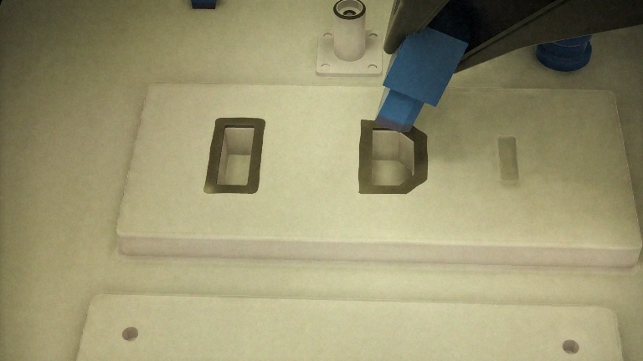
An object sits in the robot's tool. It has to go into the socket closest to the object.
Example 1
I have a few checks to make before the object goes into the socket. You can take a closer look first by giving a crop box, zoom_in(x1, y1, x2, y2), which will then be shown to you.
zoom_in(270, 0, 530, 260)
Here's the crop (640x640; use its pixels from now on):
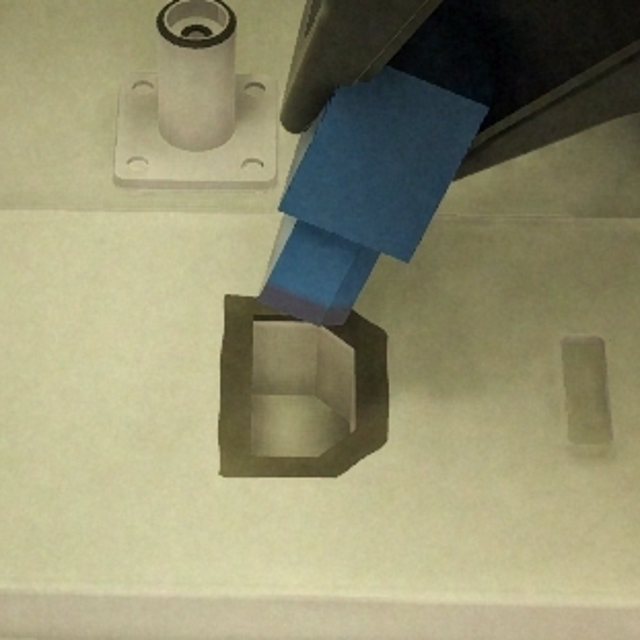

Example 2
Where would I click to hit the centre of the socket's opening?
(303, 384)

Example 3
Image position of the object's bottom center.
(310, 276)

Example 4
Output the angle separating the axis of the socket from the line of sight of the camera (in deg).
43

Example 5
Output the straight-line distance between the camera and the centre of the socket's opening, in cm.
25.4 cm

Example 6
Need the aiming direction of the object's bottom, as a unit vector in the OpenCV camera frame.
[-0.35, 0.76, 0.55]

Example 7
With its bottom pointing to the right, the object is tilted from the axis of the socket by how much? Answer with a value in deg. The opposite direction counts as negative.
-21

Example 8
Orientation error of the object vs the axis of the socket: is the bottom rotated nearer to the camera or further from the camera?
Nearer

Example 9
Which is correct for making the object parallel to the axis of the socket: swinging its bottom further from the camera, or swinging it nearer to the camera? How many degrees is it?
14° further
